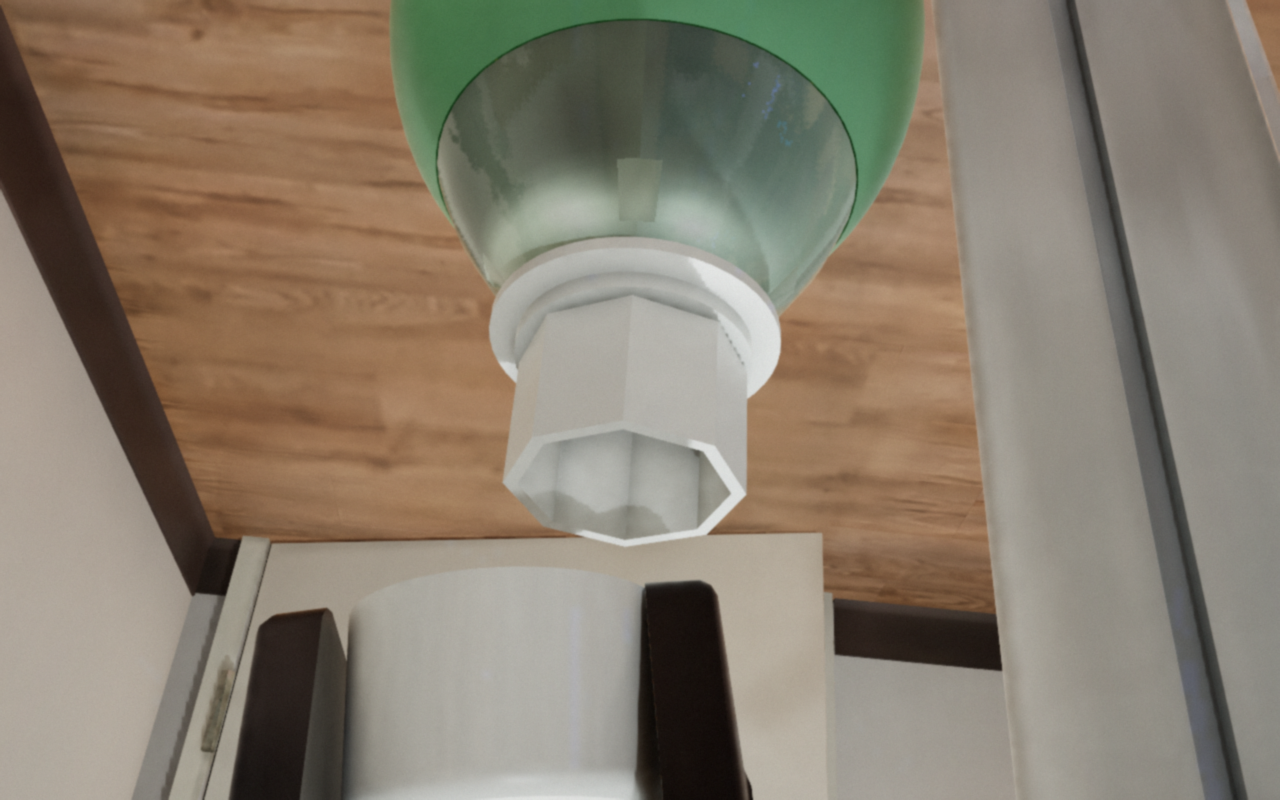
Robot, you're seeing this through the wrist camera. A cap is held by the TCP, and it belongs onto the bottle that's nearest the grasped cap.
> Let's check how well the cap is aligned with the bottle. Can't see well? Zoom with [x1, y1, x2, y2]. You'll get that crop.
[70, 140, 730, 800]
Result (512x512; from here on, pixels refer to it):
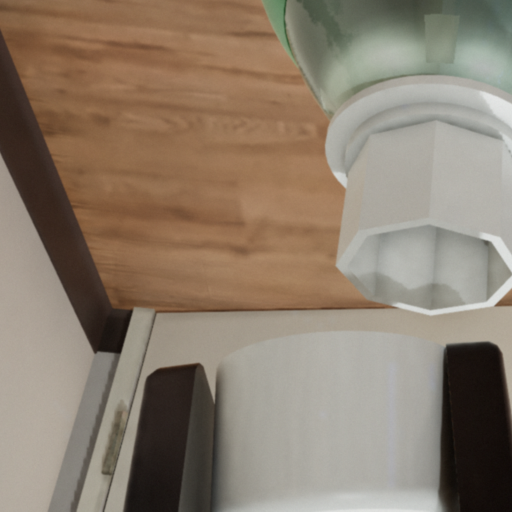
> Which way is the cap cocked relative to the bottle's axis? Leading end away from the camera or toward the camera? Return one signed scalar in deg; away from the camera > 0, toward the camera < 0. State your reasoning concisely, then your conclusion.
If it were straight, the cap would be seen about 66° from end-on
It's seen about 73° from end-on
Its tail end leans 73 - 66 = 7° away from the camera, so its leading end points toward the camera
Answer: -7
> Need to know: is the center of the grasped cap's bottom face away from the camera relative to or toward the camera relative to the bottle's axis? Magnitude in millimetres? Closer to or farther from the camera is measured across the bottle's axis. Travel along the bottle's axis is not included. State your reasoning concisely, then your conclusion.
Leading end at (339, 371), bottle at (430, 271)
Gap along the axis ≈ 14.0 mm
Pushed straight on, it lands at (352, 274)
Its miss has a component of 11.5 px away from the camera
Scale that way ≈ 3.85 px/mm
Offset = 11.5 / 3.85 = 3.0 mm
Answer: 3.0 mm away
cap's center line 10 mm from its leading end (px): (340, 452)
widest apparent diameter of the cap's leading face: 242 px
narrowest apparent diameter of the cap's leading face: 72 px
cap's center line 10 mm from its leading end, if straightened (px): (328, 448)
